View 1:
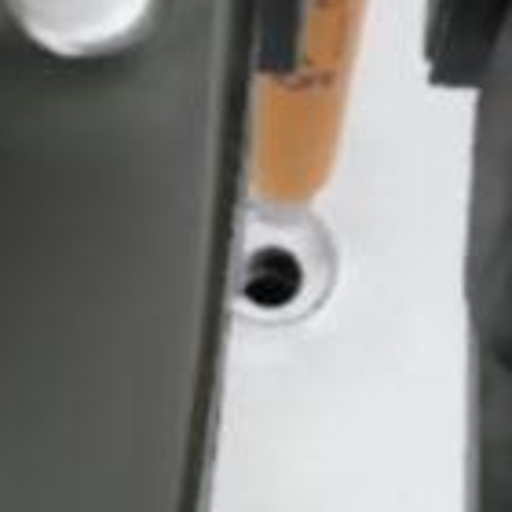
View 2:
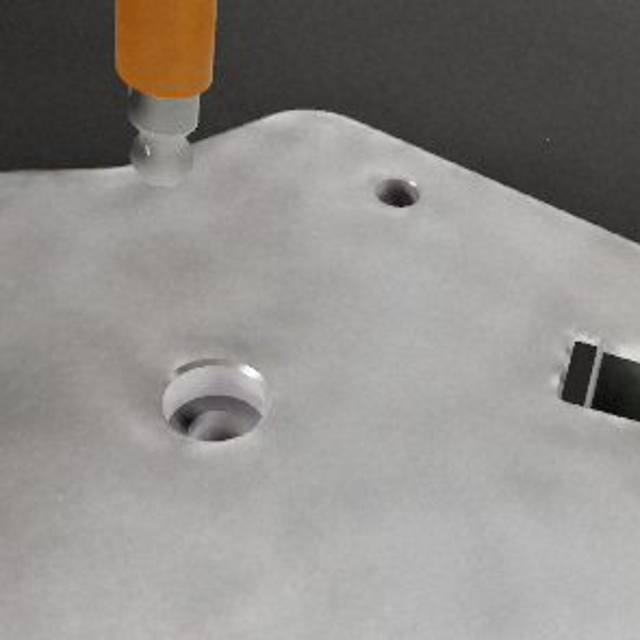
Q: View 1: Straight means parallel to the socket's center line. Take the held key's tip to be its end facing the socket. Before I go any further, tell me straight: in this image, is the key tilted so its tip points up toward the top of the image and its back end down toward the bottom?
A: No
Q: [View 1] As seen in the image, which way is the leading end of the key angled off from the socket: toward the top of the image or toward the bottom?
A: bottom
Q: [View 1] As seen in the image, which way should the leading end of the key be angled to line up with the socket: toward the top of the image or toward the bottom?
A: top
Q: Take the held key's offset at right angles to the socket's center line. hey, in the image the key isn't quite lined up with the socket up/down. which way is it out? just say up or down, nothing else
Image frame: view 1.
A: down
